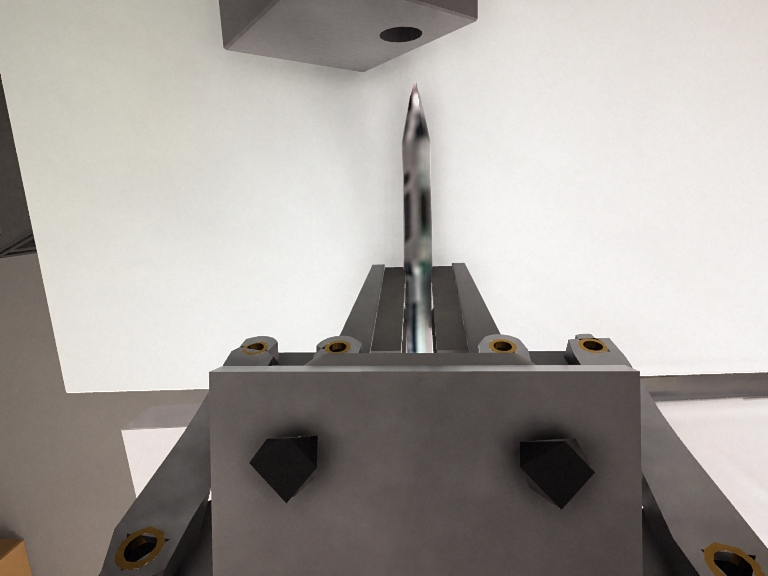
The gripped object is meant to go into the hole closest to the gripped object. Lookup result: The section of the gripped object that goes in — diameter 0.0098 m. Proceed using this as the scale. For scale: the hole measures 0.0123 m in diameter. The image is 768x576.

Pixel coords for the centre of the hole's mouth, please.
[400, 34]
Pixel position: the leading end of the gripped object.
[415, 83]
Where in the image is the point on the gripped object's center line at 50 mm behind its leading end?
[417, 235]
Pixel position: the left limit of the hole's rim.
[379, 36]
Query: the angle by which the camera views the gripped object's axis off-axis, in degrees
76 degrees
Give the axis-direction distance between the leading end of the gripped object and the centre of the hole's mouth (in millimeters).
9.1 mm
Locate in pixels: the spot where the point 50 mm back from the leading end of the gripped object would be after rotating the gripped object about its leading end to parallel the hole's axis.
[418, 235]
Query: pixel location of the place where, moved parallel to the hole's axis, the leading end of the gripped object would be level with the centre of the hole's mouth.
[414, 53]
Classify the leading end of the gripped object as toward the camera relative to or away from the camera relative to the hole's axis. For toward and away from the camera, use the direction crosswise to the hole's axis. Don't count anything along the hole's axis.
Away
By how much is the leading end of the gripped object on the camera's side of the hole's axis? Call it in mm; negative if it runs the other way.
-17.0
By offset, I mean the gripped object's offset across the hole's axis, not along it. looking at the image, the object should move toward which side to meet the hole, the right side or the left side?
the left side
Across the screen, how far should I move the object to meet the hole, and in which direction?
4.0 mm to the left
